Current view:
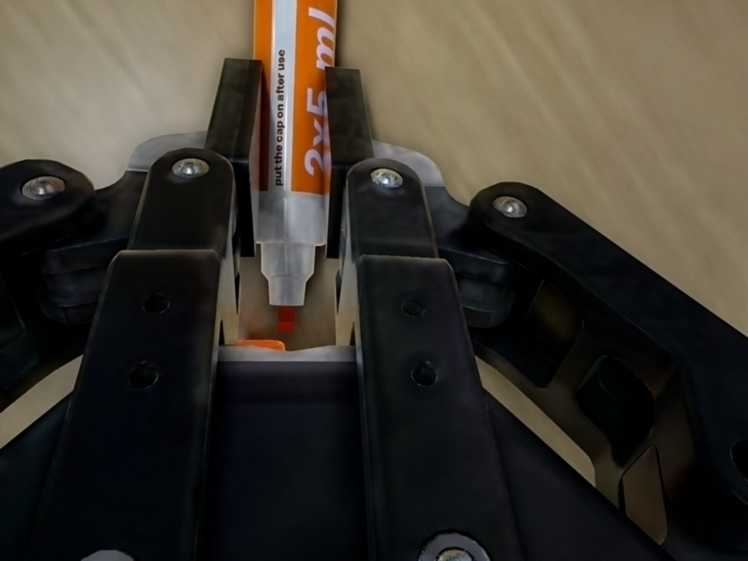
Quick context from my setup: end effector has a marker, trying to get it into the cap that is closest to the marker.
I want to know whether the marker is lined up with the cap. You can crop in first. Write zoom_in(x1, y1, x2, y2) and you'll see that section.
zoom_in(220, 180, 440, 400)
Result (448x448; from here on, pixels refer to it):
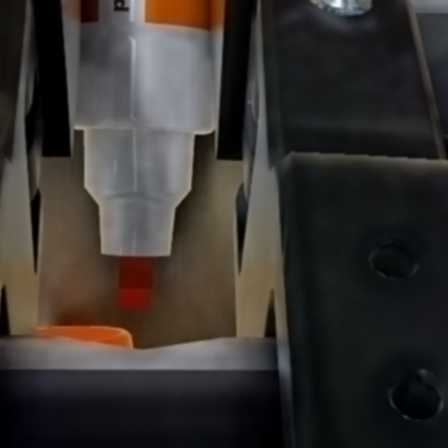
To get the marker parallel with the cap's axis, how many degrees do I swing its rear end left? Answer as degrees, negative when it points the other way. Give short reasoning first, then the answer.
Leading end at (134, 309)
30 mm back along its center line: (142, 28)
If it were straight, that would be at (128, 28)
The difference has a component of 14.8 px right
At about 9.46 px/mm, that's 14.8 / 9.46 = 1.6 mm
Its rear end leans asin(1.6 / 30) = 3° that way, so its leading end points left
Final answer: 3
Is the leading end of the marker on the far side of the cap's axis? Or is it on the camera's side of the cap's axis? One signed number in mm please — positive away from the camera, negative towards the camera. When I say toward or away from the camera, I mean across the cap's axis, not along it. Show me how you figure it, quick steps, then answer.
Leading end at (134, 309), cap at (58, 335)
Gap along the axis ≈ 2.3 mm
Pushed straight in, it lands at (134, 330)
Its miss has a component of 1.8 px away from the camera
Scale that way ≈ 1.21 px/mm
Offset = 1.8 / 1.21 = 1.5 mm
Final answer: 1.5
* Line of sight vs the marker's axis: 83 degrees
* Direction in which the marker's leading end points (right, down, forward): [-0.04, 1.00, 0.02]
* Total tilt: 3 degrees
